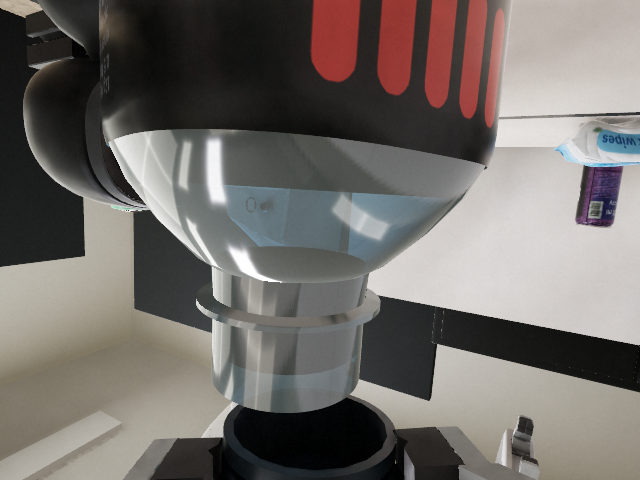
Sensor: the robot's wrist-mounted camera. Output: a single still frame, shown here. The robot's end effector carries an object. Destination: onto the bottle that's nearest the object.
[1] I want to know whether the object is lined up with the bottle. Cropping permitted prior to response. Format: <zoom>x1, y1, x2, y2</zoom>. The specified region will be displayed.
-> <zoom>130, 170, 440, 480</zoom>
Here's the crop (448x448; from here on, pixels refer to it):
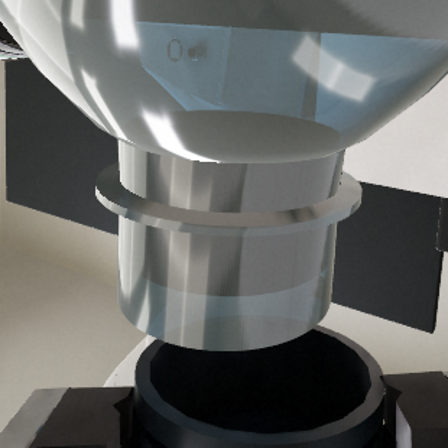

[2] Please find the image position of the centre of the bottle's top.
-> [226, 287]

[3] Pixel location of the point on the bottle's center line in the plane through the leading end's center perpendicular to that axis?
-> [222, 362]

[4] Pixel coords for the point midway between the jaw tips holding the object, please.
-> [259, 420]

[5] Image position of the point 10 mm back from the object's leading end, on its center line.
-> [257, 426]

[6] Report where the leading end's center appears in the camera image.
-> [260, 363]

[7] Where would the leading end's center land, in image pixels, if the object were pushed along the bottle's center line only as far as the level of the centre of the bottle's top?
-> [265, 288]

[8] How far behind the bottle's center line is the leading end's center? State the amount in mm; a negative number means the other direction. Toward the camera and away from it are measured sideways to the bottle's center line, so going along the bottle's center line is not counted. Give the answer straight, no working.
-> 0

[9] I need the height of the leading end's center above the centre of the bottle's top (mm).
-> 13 mm

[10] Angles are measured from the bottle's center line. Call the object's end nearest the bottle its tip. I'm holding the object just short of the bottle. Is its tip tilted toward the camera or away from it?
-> Away from the camera.

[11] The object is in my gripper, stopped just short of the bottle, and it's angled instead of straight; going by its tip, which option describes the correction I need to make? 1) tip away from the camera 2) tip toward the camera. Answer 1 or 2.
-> 2

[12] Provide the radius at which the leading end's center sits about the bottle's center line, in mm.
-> 6 mm
